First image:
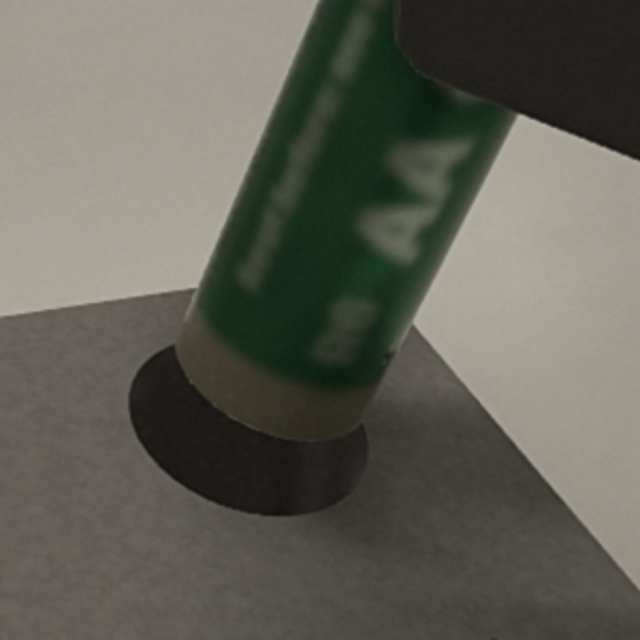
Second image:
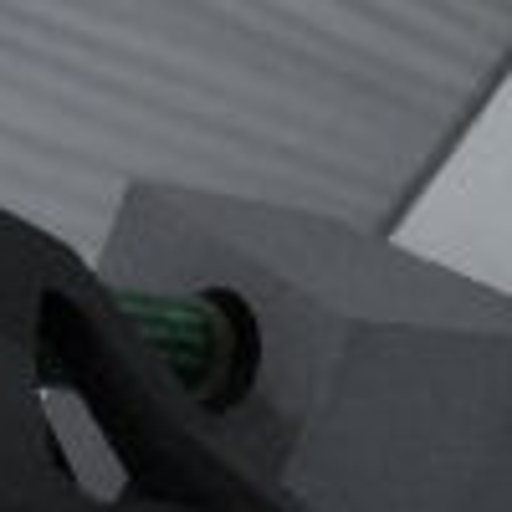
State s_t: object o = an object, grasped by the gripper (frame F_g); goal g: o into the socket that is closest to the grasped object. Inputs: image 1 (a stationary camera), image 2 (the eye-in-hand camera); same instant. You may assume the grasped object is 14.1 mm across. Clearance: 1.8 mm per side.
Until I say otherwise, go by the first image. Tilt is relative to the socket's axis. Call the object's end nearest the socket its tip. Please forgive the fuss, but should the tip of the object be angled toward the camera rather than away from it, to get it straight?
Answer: No
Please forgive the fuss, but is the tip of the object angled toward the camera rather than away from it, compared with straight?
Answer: Yes
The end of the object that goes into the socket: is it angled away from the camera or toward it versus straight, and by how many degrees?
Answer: Toward the camera, 9°
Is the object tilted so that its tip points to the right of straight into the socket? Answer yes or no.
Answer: no
